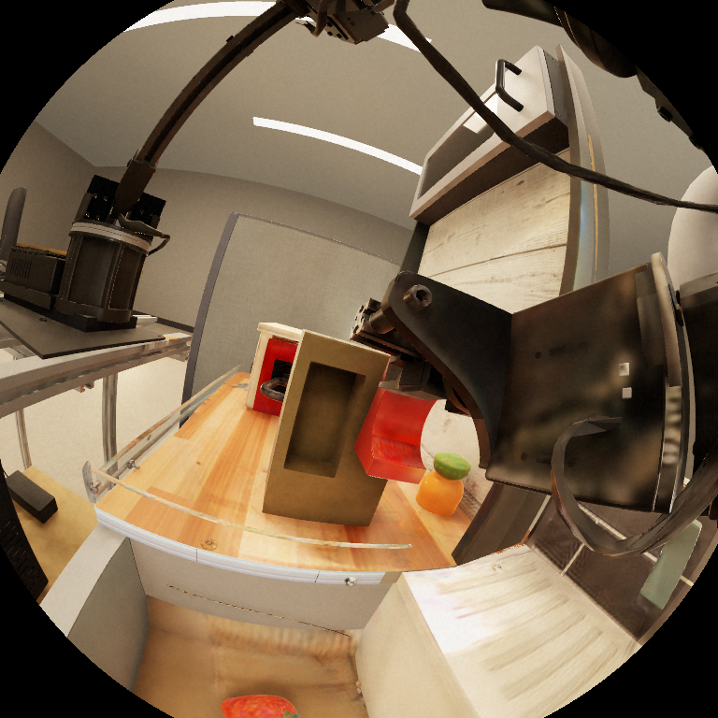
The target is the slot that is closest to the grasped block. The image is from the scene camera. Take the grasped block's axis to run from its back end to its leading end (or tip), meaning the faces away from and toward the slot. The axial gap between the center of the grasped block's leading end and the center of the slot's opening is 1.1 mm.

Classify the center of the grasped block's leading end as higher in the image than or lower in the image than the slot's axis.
higher
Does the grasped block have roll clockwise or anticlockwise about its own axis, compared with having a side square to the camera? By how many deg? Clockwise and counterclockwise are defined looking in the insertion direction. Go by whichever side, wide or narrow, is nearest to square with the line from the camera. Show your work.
Across its leading end, its midline runs from (376, 453) to (417, 353)
Square to the camera, that would run from (360, 446) to (432, 363)
So it's rolled about 21° anticlockwise
Final answer: 21 deg anticlockwise
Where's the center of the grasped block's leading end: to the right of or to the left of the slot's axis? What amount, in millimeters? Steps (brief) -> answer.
Leading end at (397, 405), slot at (322, 424)
Gap along the axis ≈ 1.1 mm
Pushed straight in, it lands at (396, 404)
Its miss has a component of 74.1 px to the right
Scale that way ≈ 1.85 px/mm
Offset = 74.1 / 1.85 = 40.1 mm
Final answer: 40.1 mm right
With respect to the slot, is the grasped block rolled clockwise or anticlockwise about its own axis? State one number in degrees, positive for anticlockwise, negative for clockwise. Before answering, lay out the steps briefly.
Across its leading end, its midline runs from (376, 453) to (417, 353)
Matched to the slot, that would run from (380, 454) to (414, 351)
So it's rolled about 4° clockwise
Final answer: -4
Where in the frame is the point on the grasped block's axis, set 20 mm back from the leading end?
(411, 417)
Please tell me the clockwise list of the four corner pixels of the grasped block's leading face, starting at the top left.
(394, 343), (439, 362), (398, 458), (353, 448)
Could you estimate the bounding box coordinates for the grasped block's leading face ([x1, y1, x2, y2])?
[353, 343, 439, 458]
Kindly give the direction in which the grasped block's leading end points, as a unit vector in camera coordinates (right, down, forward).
[-0.22, -0.15, 0.96]
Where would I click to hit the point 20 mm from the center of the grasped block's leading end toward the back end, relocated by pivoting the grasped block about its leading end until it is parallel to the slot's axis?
(411, 417)
